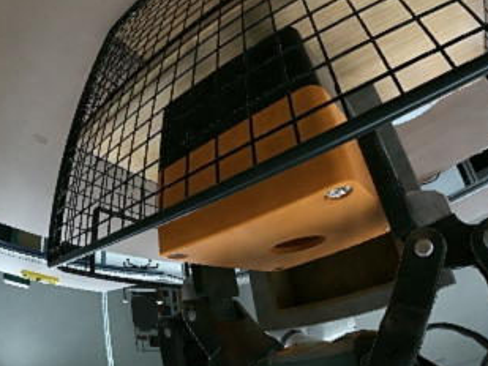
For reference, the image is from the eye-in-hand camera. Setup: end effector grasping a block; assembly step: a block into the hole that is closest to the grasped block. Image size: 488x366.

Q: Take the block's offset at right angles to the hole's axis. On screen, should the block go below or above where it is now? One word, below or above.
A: below

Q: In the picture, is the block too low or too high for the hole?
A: It's too high in the picture.

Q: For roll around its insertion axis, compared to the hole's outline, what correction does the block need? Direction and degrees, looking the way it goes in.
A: Clockwise 2°

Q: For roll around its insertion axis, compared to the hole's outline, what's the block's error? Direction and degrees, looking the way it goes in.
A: Counterclockwise 2°
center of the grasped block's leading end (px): [319, 195]
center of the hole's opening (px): [322, 239]
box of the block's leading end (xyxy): [257, 118, 402, 271]
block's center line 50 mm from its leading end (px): [265, 162]
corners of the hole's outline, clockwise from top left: [258, 206], [366, 161], [406, 276], [278, 310]
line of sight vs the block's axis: 29 degrees
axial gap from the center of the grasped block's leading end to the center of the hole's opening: 17.7 mm
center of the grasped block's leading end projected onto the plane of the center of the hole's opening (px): [331, 202]
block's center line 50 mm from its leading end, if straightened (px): [265, 162]
